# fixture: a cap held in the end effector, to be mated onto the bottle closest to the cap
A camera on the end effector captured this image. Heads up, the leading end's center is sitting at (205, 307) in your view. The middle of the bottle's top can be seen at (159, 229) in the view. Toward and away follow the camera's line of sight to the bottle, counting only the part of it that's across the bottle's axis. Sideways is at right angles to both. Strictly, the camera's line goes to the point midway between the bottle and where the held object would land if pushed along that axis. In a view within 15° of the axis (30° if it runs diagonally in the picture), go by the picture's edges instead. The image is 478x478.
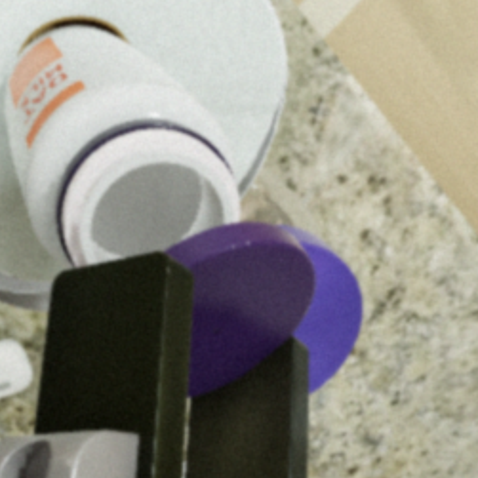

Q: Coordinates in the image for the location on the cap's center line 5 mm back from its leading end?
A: (218, 329)
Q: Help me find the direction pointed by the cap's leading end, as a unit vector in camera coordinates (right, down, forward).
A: [-0.43, -0.71, 0.56]
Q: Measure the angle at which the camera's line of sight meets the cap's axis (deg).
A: 56
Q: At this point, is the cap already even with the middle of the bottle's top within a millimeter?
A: no
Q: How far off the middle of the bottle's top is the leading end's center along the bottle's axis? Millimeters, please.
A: 32.7 mm
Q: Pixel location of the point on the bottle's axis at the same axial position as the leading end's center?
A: (204, 306)
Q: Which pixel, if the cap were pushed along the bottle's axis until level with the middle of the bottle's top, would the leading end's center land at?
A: (159, 229)
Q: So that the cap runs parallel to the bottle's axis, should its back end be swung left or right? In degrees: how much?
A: 1° left
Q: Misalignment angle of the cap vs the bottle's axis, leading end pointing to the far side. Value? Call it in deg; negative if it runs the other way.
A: -22
